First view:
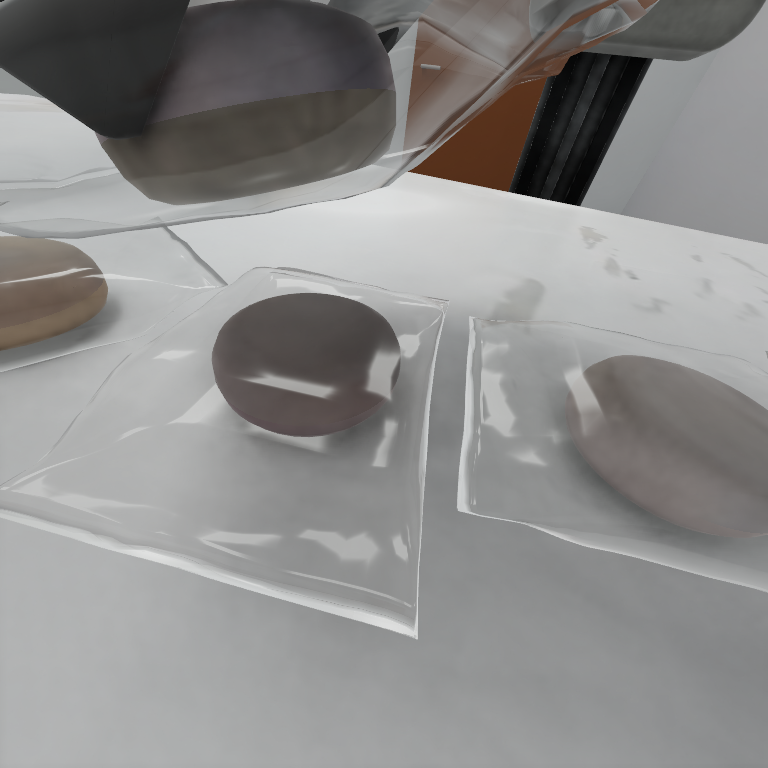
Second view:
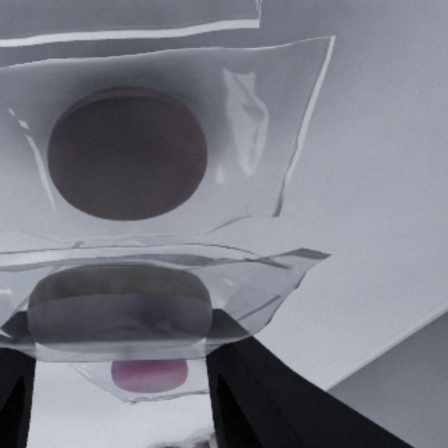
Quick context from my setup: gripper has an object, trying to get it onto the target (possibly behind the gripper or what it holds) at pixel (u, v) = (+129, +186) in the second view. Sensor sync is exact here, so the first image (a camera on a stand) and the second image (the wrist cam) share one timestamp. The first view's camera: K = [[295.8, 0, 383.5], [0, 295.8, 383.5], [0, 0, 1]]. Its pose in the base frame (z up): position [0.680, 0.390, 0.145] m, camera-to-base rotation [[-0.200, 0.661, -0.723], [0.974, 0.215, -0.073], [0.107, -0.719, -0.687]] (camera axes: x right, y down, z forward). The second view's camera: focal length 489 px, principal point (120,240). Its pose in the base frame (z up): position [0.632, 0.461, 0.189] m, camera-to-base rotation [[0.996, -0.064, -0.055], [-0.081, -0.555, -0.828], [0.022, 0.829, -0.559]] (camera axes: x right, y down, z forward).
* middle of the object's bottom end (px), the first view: (279,194)
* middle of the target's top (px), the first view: (310,322)
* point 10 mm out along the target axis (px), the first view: (307,276)
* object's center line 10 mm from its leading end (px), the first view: (254,117)
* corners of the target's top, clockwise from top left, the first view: (106,364), (259,260), (435,296), (406,438)
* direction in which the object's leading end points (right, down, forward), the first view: [0.15, 0.76, 0.63]
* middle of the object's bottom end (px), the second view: (118,274)
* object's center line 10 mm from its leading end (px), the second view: (119,316)
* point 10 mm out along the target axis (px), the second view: (130,218)
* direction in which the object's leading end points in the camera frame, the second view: [-0.02, -0.95, 0.32]
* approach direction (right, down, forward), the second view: [-0.02, -0.83, 0.56]
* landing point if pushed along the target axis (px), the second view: (116,200)
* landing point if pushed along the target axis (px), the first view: (293,309)
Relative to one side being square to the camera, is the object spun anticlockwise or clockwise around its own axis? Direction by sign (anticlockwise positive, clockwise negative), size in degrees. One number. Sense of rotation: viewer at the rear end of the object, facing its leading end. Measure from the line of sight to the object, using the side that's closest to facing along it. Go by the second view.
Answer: 2
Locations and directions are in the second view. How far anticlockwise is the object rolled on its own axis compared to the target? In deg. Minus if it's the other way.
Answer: -2
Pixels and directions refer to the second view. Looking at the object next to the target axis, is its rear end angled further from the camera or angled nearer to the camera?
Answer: further
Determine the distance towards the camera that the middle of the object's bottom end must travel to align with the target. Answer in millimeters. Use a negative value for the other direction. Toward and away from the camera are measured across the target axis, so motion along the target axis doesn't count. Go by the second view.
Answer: 6
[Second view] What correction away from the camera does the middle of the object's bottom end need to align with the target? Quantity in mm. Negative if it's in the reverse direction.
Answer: -6
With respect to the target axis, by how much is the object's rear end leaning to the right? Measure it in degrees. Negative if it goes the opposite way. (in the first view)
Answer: -13
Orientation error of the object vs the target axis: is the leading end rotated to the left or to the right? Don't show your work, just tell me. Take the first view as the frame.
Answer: right
